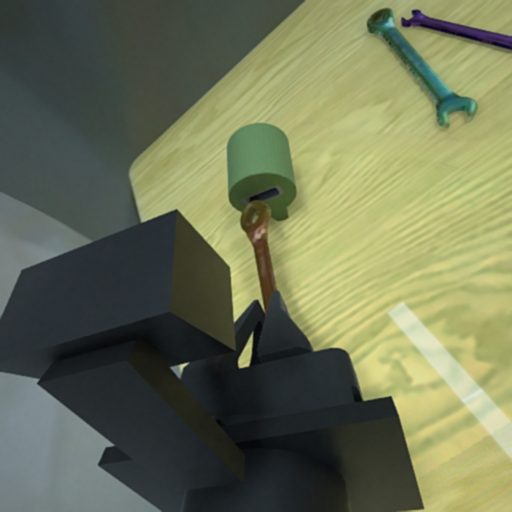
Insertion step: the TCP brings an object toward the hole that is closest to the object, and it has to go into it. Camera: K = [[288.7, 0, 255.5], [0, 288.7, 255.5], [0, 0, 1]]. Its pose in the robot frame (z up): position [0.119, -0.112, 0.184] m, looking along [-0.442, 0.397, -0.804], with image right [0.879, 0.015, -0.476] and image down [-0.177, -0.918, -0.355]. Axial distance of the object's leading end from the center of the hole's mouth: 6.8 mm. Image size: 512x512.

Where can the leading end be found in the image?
(252, 204)
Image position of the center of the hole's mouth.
(262, 196)
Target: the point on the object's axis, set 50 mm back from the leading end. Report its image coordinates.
(262, 257)
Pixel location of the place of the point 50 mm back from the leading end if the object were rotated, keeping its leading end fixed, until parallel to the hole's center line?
(257, 260)
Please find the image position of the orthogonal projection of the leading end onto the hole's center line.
(263, 203)
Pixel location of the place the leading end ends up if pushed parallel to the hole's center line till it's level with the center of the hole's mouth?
(252, 197)
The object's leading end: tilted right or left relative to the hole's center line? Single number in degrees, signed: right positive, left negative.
-5
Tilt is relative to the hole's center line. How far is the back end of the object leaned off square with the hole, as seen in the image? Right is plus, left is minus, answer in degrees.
5°
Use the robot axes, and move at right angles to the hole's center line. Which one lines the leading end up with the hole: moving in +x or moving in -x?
+x
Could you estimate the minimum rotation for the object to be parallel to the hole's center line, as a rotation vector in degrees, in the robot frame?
[1, 0, -6]
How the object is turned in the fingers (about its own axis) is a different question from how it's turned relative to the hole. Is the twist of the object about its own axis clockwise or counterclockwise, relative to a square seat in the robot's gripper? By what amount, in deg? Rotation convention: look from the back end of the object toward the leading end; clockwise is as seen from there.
counterclockwise, 23 degrees
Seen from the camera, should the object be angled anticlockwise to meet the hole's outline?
No
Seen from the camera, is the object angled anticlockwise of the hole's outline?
Yes
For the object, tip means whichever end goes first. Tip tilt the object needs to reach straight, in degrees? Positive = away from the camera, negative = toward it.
-3°
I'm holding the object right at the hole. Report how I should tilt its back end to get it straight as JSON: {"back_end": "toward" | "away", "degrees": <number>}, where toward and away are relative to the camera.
{"back_end": "away", "degrees": 3}
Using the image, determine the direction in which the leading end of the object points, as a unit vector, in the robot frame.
[-0.20, 0.98, -0.02]
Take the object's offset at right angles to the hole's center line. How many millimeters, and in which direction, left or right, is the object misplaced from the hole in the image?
8.5 mm, left
